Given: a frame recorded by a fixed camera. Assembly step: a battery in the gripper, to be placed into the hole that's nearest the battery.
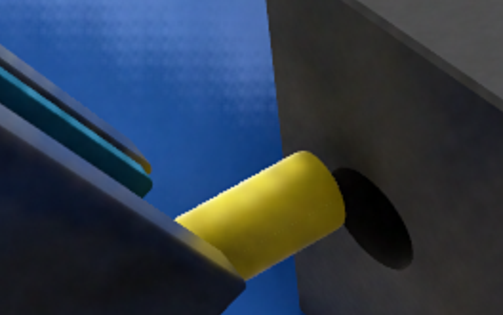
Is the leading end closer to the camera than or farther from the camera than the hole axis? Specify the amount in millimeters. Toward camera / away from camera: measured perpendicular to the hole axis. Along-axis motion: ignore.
Closer, 2.9 mm
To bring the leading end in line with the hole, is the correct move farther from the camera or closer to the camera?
Farther
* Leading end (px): x=321, y=188
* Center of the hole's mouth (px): x=369, y=219
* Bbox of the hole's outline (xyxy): [329, 167, 413, 270]
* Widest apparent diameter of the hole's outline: 122 px
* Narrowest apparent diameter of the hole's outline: 51 px
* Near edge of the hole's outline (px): x=392, y=204
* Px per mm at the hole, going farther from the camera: 3.5
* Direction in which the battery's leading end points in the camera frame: [0.86, -0.48, 0.19]
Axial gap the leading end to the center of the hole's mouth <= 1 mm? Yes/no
No
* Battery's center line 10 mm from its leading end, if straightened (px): x=256, y=234
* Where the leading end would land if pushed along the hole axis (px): x=347, y=170
